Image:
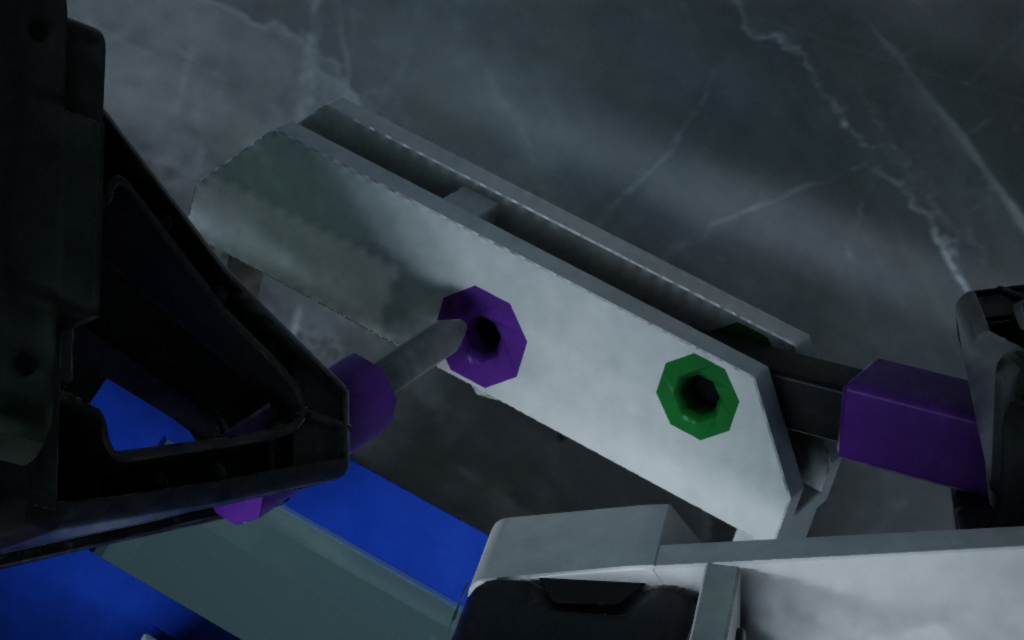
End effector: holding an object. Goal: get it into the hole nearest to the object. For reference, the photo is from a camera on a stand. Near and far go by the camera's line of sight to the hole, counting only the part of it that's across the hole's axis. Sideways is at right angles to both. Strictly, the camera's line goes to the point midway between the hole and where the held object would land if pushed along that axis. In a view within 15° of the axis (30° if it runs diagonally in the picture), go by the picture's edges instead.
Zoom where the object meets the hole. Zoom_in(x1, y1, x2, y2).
zoom_in(340, 210, 570, 440)
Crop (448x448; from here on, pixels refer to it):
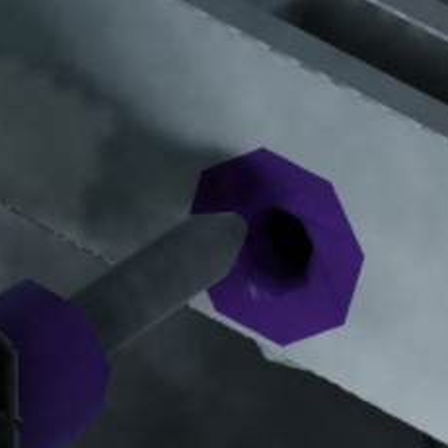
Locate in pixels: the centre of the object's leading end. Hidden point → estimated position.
(237, 225)
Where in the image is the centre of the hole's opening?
(272, 247)
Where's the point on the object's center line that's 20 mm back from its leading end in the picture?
(101, 316)
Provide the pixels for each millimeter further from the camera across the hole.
9.3
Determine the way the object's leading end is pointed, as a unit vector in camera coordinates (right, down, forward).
[0.55, -0.38, 0.75]
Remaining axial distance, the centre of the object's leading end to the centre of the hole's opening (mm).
8.6 mm
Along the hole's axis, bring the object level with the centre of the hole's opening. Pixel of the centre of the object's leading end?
(287, 194)
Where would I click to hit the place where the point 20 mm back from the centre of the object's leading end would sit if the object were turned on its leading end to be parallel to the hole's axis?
(114, 301)
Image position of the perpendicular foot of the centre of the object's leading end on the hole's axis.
(222, 279)
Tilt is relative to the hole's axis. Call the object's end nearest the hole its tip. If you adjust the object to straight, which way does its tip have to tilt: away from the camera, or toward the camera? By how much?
Away from the camera, 6 degrees
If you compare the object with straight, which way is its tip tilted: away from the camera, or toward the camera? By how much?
Toward the camera, 6 degrees
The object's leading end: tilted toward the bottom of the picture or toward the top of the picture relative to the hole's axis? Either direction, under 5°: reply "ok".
ok
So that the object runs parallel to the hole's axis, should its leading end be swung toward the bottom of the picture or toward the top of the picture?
Down
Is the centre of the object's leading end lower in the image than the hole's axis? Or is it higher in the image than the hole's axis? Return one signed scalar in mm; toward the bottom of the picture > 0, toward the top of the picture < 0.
-3.3
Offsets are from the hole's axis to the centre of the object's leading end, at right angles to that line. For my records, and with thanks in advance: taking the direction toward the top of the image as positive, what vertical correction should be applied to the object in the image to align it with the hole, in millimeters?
-3.3 mm
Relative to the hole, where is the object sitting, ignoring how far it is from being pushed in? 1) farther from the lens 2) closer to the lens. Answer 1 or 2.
2
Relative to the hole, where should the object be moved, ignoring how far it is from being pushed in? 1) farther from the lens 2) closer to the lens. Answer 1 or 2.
1
